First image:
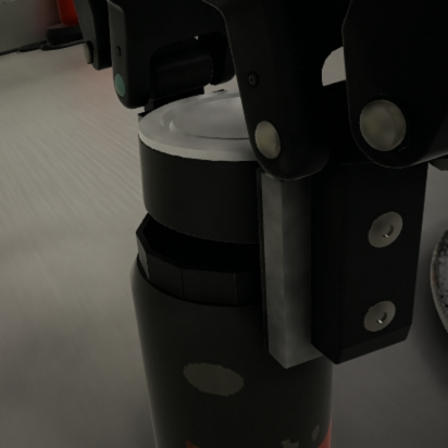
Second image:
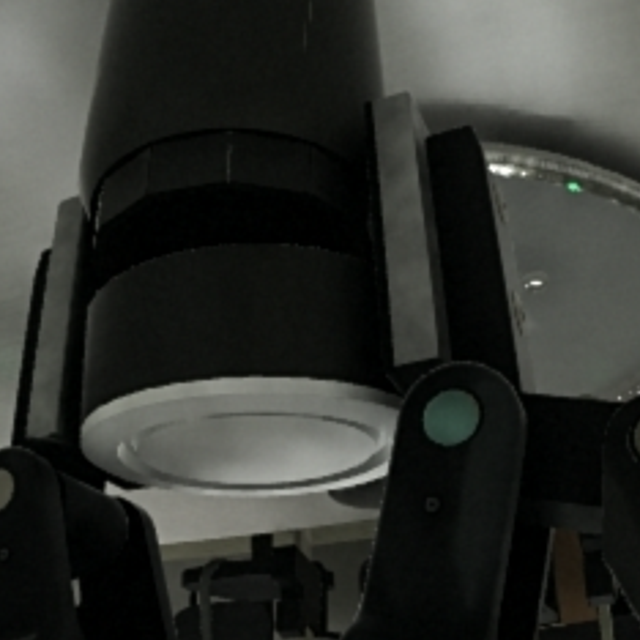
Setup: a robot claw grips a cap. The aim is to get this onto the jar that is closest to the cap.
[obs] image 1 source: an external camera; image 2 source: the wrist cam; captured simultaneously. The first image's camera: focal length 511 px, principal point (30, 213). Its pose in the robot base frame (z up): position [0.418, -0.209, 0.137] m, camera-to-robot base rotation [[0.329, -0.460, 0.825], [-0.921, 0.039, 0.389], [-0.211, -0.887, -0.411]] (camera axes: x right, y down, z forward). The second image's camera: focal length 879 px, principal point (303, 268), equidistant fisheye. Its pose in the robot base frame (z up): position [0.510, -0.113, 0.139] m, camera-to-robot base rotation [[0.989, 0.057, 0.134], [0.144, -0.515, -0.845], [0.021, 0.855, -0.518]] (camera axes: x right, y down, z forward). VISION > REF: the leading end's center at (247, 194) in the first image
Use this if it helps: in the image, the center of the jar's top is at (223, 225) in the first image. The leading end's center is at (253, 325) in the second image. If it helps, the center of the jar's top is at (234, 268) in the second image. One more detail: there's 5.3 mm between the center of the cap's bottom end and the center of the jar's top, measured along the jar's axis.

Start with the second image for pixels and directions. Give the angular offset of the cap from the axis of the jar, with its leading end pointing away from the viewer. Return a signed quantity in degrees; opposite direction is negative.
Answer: -3
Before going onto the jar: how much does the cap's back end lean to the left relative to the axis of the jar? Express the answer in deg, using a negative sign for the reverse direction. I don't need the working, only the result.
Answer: -1
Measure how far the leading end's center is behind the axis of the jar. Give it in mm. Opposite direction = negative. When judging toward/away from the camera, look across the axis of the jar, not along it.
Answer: 5
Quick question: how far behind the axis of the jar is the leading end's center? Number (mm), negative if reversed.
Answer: 5
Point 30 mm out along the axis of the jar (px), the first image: (214, 80)
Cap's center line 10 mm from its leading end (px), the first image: (248, 147)
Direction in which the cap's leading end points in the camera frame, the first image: [0.16, 0.90, 0.41]
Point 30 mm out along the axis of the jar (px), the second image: (230, 507)
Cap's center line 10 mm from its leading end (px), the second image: (255, 401)
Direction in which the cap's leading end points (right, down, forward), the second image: [-0.04, -0.88, 0.48]
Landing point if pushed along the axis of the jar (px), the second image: (254, 289)
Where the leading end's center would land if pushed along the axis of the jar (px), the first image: (248, 217)
